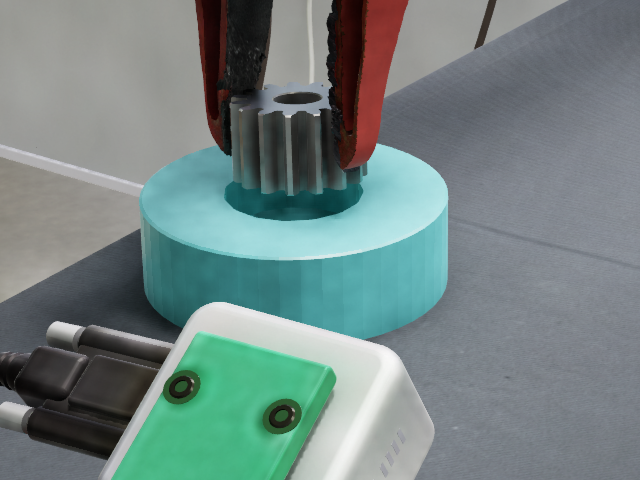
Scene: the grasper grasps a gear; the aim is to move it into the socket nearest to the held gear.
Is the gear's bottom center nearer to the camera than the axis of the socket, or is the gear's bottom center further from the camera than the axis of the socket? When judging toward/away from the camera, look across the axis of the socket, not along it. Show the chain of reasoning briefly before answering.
Bottom at [300, 176], socket at [293, 192]
Gap along the axis ≈ 6.4 mm
Pushed straight in, it lands at [300, 194]
Its miss has a component of 2.8 px nearer to the camera
Scale that way ≈ 1.27 px/mm
Offset = 2.8 / 1.27 = 2.2 mm
Final answer: Nearer

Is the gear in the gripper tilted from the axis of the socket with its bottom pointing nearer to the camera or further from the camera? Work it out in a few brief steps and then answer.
If it were straight, the gear would be seen about 67° from end-on
It's seen about 73° from end-on
Its tail end leans 73 - 67 = 6° further from the camera, so its bottom points nearer to the camera
Final answer: Nearer
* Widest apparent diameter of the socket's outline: 139 px
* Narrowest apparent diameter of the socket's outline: 56 px
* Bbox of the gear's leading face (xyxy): [233, 157, 367, 195]
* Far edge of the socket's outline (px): [292, 164]
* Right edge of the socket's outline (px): [363, 190]
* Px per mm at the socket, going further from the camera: 1.3
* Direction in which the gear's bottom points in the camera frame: [0.03, 0.95, 0.31]
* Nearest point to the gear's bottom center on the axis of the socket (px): [293, 173]
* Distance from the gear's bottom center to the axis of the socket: 3.1 mm
